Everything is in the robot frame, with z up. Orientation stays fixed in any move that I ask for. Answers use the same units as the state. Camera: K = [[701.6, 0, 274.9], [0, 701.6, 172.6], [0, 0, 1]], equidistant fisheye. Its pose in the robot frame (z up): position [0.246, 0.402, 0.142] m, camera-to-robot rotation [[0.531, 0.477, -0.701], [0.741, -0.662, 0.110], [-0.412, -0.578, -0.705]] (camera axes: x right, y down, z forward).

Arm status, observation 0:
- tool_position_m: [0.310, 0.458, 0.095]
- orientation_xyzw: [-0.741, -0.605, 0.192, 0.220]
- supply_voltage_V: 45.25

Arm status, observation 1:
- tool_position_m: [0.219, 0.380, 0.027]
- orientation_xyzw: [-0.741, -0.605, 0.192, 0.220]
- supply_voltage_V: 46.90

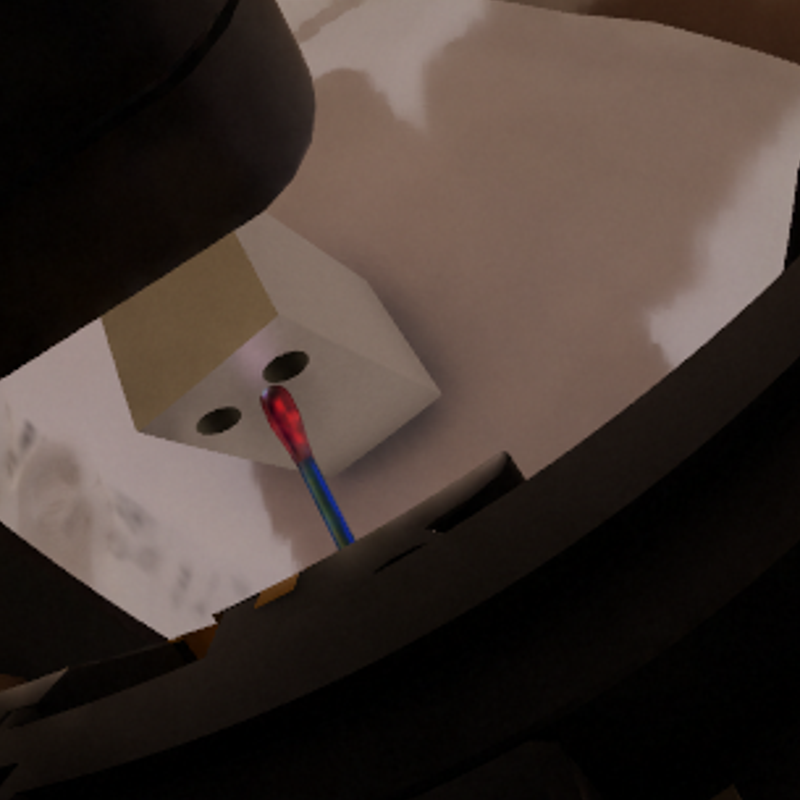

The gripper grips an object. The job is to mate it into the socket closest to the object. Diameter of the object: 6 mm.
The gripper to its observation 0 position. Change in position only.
[0.091, 0.078, 0.068]
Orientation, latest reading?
[-0.741, -0.605, 0.192, 0.220]
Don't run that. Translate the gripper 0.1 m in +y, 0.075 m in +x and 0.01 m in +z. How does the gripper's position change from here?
[0.075, 0.100, 0.010]
